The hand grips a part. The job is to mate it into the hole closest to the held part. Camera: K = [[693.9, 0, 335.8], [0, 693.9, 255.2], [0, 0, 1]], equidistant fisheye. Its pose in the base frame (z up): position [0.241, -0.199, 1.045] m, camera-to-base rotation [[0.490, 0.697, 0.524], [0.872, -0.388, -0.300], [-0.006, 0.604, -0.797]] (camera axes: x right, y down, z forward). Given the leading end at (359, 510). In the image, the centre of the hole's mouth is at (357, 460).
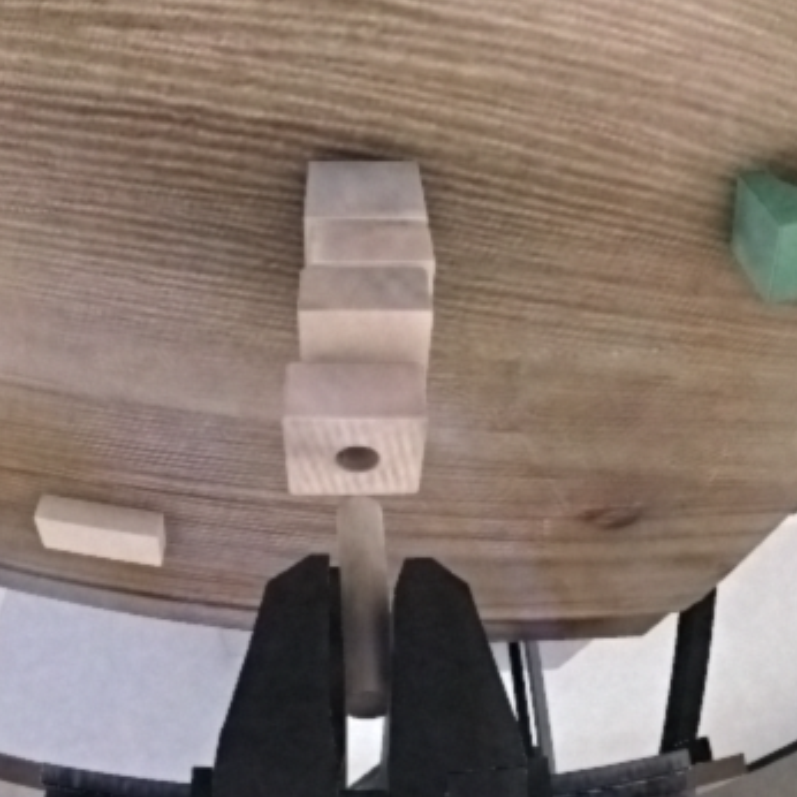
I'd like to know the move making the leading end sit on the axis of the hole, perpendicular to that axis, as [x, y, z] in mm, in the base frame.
[-0.2, -0.2, 0.0]
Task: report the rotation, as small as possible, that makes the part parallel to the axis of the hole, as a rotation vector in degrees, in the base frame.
[8, 13, 0]
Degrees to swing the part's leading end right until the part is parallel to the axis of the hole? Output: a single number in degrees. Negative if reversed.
+1
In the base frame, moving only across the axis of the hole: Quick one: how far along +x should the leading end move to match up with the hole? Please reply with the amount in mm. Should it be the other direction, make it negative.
0
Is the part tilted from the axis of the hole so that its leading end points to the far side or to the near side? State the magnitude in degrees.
far side, 15 deg
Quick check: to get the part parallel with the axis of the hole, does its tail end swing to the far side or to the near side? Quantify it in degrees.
far side, 15 deg
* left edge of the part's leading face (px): (337, 511)
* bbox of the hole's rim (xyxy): [335, 447, 379, 472]
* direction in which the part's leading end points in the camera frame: [0.00, -0.37, 0.93]
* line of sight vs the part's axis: 43 deg
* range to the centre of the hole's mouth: 15.5 cm
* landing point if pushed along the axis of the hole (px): (358, 460)
